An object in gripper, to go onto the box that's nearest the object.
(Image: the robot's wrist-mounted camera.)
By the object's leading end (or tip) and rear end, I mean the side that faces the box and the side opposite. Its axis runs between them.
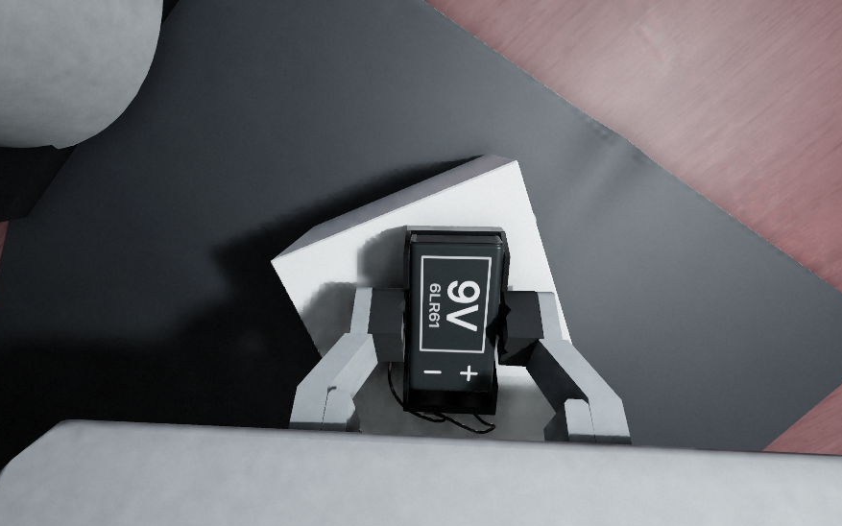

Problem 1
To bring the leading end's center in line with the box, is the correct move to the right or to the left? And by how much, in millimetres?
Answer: 3.4 mm left
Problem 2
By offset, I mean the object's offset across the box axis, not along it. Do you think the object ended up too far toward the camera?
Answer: Yes
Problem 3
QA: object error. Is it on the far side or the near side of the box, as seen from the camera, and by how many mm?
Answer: Near side, 18.4 mm
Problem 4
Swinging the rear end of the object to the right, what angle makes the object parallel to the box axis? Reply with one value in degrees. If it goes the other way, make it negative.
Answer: 1
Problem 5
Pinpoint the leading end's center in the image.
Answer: (450, 308)
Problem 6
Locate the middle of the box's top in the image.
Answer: (445, 355)
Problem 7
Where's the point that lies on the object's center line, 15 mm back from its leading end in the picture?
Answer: (452, 326)
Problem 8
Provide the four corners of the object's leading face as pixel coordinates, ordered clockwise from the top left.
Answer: (407, 224), (501, 226), (487, 381), (406, 378)
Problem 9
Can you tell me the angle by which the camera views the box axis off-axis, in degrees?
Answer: 28
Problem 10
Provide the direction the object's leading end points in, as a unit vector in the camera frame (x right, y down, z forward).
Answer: [0.07, -0.36, 0.93]
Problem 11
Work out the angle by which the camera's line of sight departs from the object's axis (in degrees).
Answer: 21
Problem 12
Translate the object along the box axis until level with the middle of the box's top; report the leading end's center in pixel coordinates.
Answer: (450, 306)
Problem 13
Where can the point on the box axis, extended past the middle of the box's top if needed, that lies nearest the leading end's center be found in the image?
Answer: (445, 357)
